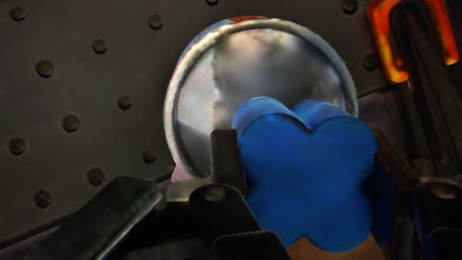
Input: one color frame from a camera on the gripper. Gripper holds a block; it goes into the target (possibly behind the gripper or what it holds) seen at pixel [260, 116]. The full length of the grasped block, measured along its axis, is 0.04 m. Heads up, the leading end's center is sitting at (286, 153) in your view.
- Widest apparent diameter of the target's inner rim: 175 px
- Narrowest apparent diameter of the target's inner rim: 169 px
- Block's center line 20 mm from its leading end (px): (295, 167)
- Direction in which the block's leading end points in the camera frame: [0.01, -0.13, 0.99]
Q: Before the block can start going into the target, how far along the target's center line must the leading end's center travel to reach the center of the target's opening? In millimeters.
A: Can't tell exactly when looking along the axis: roughly 0 to 13 mm. A look from the side would settle it.
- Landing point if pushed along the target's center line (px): (285, 150)
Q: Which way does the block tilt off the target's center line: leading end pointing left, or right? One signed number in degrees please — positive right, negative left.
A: 1.4
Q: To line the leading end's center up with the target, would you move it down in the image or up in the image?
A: Up
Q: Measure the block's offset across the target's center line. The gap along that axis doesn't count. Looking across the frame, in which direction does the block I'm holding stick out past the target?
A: To the right.
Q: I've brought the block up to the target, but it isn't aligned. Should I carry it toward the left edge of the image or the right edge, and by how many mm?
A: The left edge, 8.4 mm
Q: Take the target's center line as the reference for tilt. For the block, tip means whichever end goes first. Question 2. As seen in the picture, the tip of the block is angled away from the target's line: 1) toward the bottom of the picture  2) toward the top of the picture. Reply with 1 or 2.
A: 1
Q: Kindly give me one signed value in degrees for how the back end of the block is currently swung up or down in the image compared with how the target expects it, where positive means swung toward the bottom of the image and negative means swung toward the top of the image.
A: -2.8°
